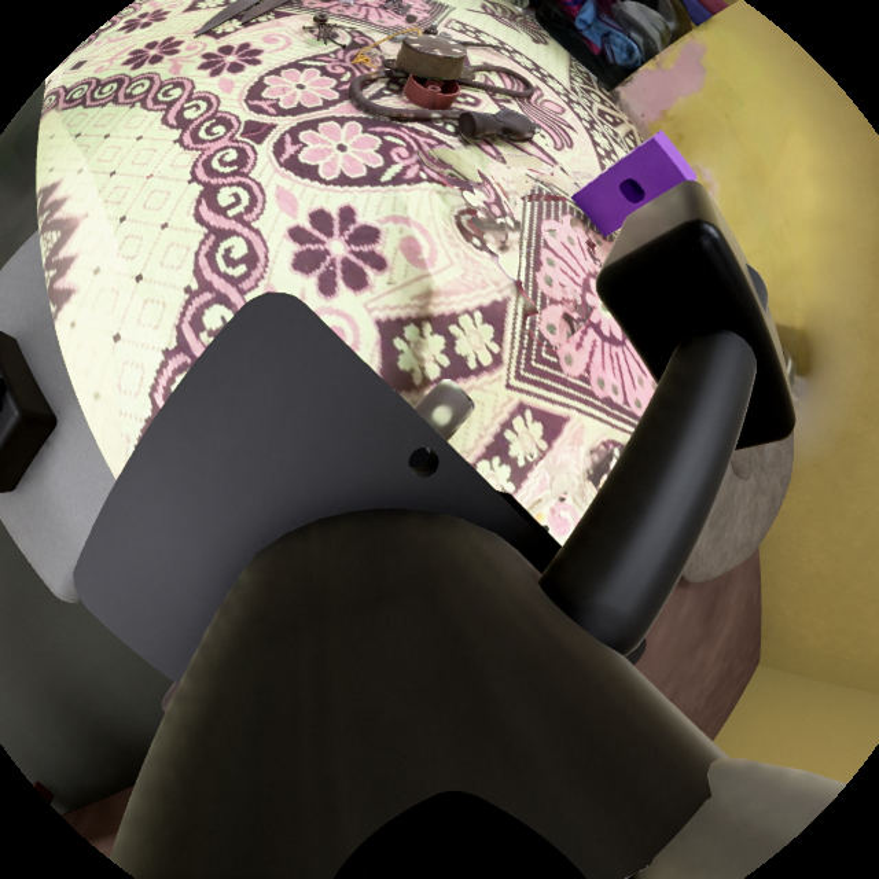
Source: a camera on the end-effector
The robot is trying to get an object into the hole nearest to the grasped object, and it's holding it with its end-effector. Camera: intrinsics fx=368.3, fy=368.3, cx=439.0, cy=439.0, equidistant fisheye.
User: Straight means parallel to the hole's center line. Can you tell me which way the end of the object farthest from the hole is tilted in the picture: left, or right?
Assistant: Left
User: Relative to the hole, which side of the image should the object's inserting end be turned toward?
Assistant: Left
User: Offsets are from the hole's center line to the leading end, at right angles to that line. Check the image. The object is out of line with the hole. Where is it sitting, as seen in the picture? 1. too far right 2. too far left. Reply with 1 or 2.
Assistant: 2
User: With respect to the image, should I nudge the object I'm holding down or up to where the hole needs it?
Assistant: up
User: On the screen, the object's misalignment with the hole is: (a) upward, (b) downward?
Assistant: (b) downward
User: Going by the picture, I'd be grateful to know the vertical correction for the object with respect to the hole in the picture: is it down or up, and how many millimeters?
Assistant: Up, 12.3 mm
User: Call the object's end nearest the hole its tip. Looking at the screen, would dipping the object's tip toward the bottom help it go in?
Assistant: Yes
